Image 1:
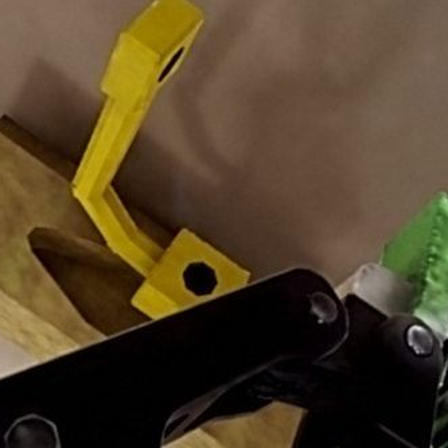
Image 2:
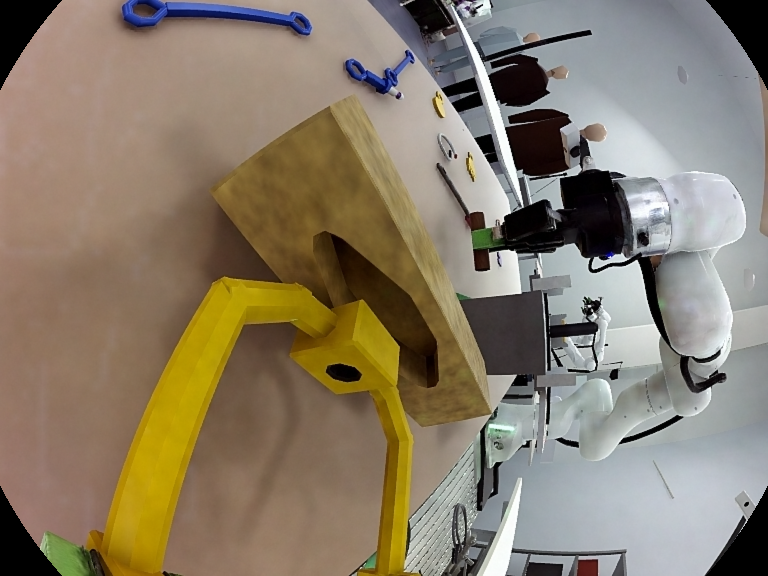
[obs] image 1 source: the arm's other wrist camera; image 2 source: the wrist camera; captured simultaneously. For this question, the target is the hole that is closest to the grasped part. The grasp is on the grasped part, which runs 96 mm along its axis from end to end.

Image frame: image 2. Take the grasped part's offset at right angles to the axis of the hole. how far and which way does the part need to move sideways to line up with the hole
12.5 mm right
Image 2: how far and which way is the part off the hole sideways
12.5 mm left
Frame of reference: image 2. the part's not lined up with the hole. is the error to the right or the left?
to the left
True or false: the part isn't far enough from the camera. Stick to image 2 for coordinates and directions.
True
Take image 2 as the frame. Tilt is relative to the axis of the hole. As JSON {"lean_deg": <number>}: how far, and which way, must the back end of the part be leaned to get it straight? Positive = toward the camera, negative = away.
{"lean_deg": 2}
